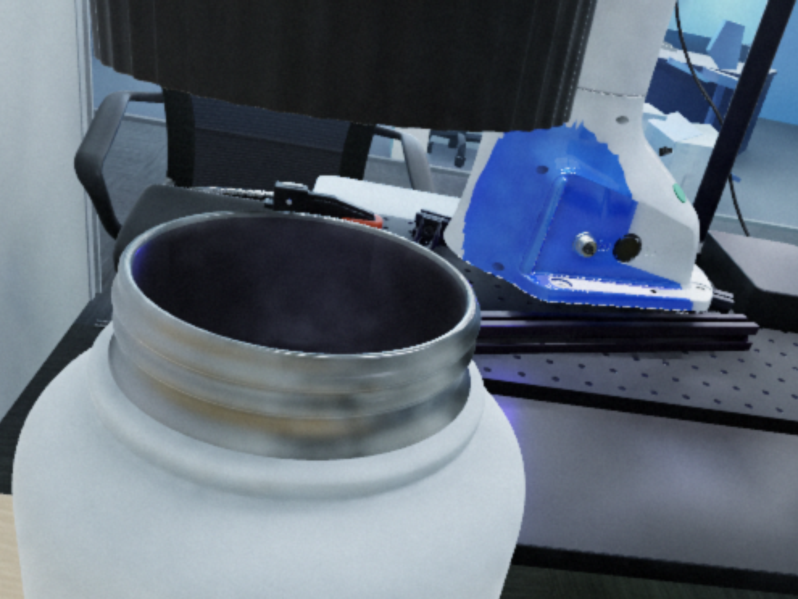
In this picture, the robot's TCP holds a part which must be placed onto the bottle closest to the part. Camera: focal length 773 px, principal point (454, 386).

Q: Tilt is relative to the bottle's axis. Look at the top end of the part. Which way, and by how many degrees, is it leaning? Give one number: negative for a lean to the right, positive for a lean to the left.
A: +2°

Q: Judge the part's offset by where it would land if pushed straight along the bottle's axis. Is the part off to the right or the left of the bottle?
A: It's off to the right.

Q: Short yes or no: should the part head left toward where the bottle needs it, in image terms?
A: Yes

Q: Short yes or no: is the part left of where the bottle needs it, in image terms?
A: No

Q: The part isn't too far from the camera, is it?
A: Yes, it is.

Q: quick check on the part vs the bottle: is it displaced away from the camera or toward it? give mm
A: away from the camera, 3 mm

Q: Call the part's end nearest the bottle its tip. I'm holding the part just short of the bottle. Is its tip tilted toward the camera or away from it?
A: Toward the camera.

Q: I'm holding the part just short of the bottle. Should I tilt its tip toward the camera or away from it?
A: Away from the camera.
